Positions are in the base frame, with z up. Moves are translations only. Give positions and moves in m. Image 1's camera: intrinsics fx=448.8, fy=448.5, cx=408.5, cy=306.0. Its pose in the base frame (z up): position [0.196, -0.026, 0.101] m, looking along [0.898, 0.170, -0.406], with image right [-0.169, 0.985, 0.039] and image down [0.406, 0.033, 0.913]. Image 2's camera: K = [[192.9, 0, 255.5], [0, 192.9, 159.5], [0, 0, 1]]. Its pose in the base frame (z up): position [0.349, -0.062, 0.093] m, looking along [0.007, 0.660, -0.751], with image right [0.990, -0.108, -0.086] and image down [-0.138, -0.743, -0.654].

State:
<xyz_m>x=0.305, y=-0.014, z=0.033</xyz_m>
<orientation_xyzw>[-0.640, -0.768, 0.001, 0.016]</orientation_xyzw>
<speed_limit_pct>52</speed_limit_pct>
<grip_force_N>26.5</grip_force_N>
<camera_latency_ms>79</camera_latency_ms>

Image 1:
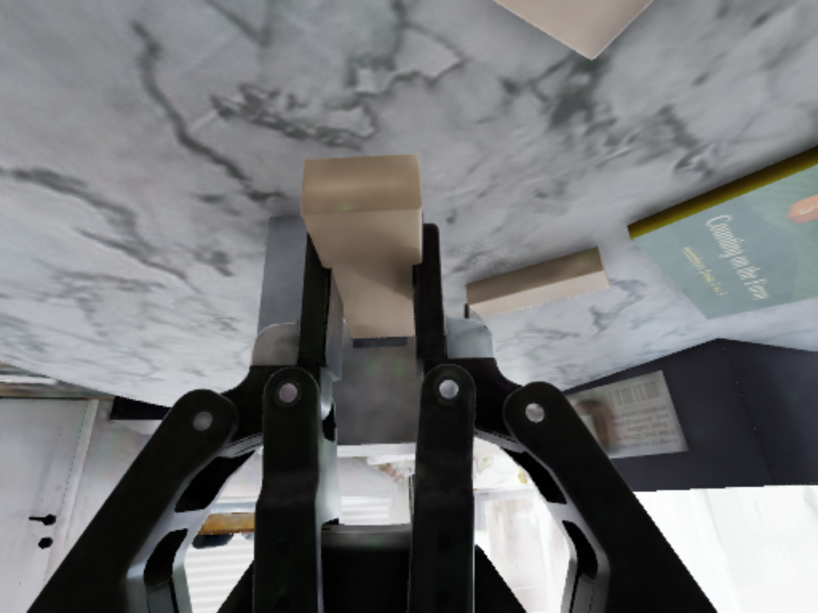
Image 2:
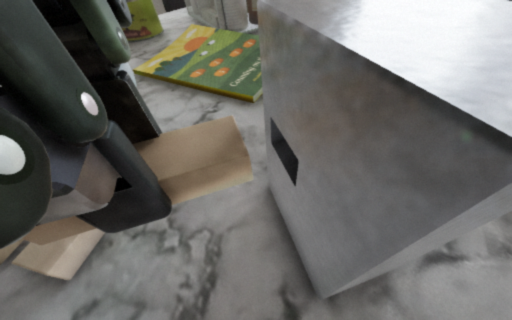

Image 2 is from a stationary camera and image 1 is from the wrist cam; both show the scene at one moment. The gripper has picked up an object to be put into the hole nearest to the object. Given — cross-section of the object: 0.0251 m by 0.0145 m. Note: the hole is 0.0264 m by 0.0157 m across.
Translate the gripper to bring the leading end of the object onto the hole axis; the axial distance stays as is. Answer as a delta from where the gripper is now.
x=0.001, y=-0.006, z=-0.002
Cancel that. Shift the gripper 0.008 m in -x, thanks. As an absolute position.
x=0.297, y=-0.014, z=0.033
